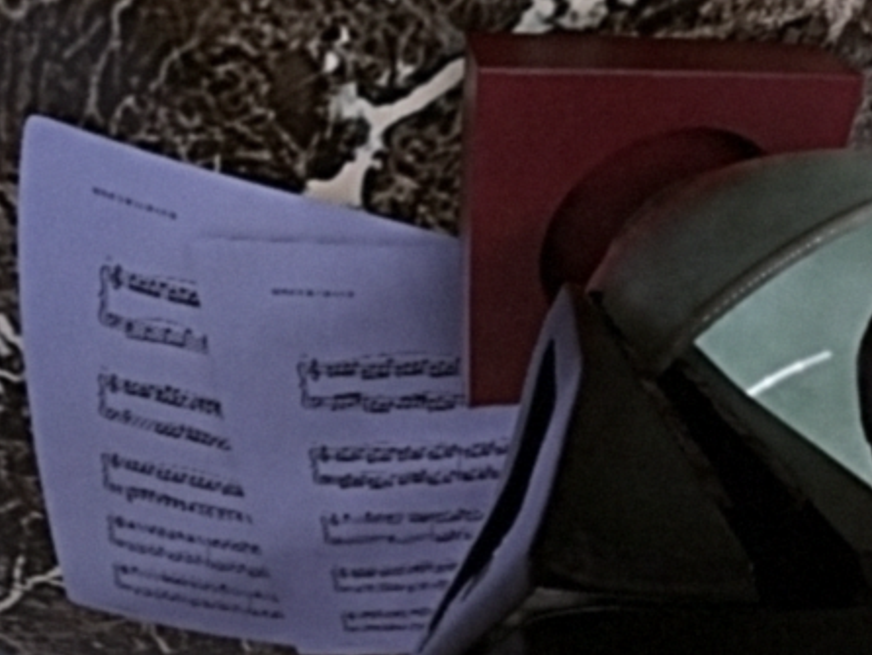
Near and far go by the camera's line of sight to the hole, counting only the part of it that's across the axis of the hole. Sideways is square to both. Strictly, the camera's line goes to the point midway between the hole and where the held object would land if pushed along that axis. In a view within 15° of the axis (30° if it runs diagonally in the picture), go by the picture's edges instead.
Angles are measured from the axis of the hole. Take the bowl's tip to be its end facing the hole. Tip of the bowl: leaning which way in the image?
Left

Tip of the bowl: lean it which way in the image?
Right

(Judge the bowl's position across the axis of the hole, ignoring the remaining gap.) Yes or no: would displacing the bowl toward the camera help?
No

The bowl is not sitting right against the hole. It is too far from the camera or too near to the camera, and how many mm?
Too near to the camera, by 1.2 mm.

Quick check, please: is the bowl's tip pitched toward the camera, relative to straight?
Yes

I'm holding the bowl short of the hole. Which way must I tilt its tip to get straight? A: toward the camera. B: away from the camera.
B

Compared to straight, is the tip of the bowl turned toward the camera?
Yes

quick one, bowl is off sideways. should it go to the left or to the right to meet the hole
to the left

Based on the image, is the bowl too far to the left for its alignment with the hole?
No
